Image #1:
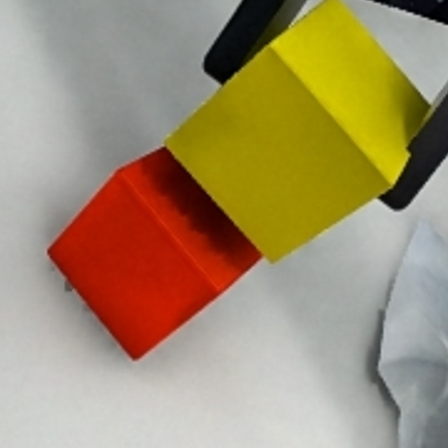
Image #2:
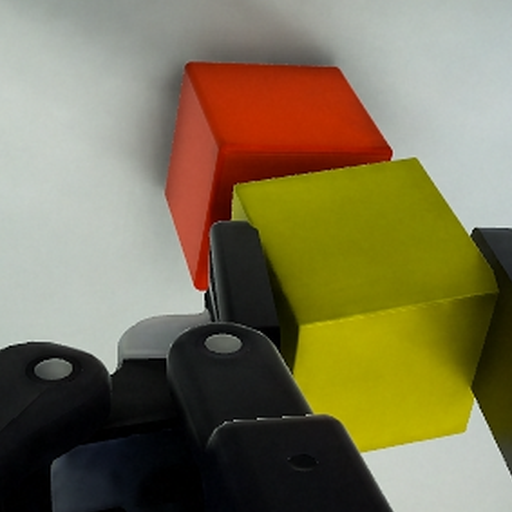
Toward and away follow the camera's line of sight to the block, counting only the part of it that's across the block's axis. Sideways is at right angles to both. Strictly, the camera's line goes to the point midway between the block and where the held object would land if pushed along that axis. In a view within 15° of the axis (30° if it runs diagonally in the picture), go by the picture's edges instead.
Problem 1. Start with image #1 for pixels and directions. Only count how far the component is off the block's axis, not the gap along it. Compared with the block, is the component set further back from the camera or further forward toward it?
Further back
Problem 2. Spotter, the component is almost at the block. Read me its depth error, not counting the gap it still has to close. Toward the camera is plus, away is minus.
-4 mm
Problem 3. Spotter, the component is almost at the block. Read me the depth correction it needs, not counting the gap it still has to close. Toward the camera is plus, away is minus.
+4 mm
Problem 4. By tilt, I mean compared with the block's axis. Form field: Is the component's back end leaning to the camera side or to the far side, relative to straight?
The back end leans 5° to the camera side.
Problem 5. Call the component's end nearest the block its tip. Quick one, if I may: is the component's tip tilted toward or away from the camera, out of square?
Away
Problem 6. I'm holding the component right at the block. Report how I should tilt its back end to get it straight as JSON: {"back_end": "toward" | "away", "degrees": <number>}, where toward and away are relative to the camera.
{"back_end": "away", "degrees": 5}
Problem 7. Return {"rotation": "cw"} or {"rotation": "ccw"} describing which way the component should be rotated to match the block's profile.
{"rotation": "cw"}
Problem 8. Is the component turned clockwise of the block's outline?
No.
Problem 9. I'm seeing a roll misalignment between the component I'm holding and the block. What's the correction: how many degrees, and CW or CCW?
8° CW
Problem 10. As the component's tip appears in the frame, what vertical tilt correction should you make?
Tip tilted down
